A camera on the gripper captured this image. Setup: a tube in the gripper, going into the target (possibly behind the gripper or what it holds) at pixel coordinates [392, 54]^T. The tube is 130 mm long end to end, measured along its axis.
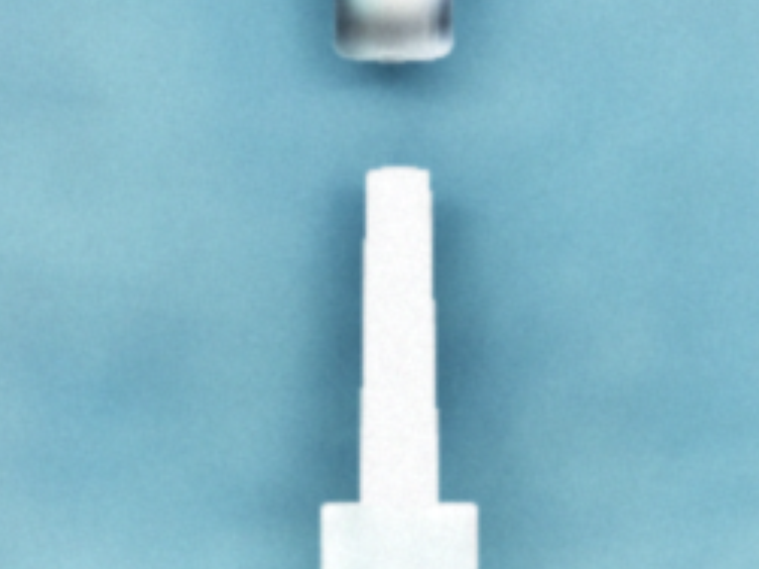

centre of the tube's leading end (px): (398, 173)
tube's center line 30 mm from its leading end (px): (399, 496)
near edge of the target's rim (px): (392, 60)
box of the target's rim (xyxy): [342, 48, 442, 60]
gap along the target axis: 9.8 mm
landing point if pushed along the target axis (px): (398, 56)

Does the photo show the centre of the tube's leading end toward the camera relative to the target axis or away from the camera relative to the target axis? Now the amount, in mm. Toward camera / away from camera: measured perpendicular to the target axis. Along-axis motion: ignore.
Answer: Unclear from this view: probably between 9.0 mm toward and 1.0 mm away. I'd look again from closer, or from another side.

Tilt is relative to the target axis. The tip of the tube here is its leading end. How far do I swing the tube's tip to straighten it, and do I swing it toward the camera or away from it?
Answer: 20°, toward the camera

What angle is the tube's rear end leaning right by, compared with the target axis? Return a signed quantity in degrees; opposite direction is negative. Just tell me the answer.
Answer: 0
